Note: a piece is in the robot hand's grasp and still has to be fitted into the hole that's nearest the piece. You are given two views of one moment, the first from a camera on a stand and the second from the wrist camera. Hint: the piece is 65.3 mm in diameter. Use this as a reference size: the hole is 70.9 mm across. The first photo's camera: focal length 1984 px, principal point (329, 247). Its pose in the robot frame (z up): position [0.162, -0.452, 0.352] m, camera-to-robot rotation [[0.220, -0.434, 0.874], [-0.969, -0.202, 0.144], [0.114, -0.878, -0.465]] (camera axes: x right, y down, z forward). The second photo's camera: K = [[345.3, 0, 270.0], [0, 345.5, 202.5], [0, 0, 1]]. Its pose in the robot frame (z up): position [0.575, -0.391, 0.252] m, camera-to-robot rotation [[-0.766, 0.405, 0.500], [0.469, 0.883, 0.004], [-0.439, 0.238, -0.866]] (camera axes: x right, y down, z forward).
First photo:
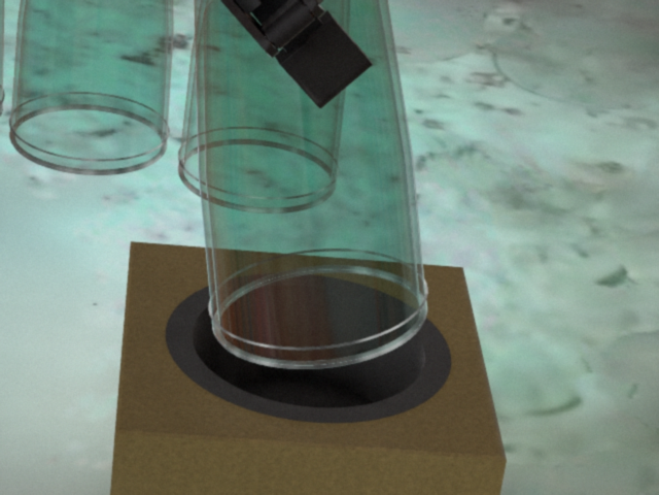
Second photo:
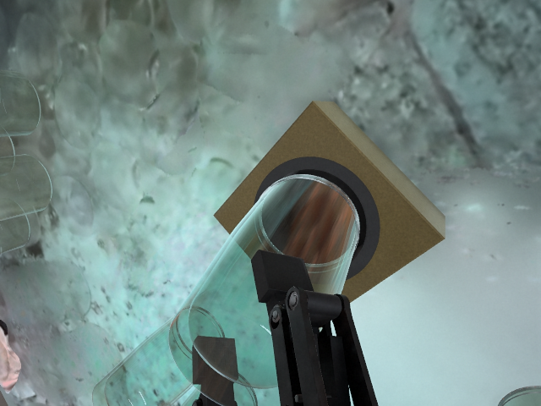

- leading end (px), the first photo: (320, 317)
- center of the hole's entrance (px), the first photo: (309, 343)
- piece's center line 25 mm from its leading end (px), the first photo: (312, 242)
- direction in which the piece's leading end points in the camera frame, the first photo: [0.08, 0.90, 0.42]
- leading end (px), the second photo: (306, 222)
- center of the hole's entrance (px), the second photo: (311, 223)
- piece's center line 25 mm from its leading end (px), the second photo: (295, 242)
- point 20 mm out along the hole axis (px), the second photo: (300, 232)
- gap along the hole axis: 11 mm
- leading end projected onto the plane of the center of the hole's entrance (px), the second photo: (312, 217)
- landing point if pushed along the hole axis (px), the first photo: (315, 349)
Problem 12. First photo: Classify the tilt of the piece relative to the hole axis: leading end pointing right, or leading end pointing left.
right
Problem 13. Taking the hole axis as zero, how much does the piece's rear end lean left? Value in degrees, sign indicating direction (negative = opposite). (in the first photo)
11
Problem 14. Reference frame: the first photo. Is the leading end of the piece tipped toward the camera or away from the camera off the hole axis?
toward
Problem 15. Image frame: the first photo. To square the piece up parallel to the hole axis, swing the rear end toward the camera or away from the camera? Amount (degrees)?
2° toward
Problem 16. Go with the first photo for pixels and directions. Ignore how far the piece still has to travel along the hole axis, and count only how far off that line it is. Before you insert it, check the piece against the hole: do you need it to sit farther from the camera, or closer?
Farther
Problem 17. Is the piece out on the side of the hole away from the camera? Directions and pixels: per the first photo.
No
